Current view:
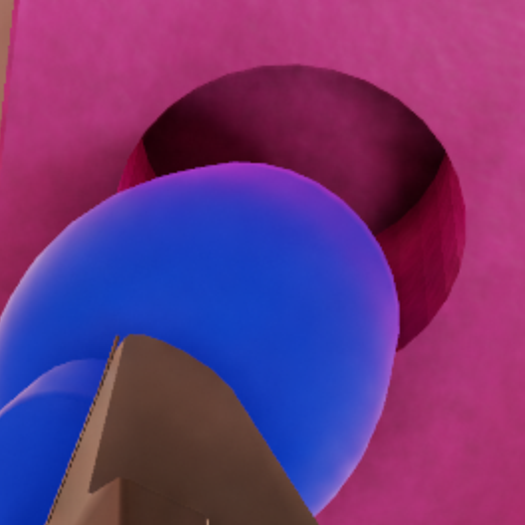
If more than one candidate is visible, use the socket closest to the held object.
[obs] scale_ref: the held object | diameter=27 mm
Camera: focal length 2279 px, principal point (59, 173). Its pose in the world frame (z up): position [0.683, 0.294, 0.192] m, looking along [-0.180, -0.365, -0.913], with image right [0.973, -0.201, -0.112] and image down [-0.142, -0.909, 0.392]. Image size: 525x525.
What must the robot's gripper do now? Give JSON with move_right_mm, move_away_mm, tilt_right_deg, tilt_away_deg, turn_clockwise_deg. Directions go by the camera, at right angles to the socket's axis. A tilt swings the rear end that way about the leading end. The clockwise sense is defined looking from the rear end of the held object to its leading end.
{"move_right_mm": 2.1, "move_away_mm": -4.2, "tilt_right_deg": 15, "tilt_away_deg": 8, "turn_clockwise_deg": 0}
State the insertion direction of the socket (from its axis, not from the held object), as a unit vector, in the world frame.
[0.00, 0.00, -1.00]
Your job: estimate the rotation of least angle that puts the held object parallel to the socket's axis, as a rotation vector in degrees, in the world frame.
[11, 13, 0]
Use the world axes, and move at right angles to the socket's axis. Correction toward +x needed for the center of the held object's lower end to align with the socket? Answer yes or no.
yes
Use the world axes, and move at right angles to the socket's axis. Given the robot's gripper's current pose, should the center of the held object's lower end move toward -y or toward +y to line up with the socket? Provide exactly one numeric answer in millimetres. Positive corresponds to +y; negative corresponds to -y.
3.7
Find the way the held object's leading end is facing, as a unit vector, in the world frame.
[0.23, -0.18, -0.96]
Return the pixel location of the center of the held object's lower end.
(256, 302)
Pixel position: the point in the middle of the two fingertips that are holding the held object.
(100, 442)
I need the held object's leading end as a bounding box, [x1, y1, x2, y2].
[117, 158, 403, 443]
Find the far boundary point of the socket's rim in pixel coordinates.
(278, 383)
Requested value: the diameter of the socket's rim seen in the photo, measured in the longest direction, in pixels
353 px
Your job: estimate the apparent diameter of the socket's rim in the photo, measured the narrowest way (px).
317 px
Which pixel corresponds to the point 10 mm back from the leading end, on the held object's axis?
(217, 342)
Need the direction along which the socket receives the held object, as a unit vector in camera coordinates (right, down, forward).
[0.11, -0.39, 0.91]
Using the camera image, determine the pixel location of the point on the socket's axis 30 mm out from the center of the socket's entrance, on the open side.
(279, 413)
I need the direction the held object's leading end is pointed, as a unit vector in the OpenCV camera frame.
[0.37, -0.24, 0.90]
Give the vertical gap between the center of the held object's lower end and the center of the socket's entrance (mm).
5.0 mm
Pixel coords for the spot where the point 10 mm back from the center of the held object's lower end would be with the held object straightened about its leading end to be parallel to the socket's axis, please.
(252, 362)
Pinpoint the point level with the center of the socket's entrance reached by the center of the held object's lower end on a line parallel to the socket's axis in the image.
(258, 275)
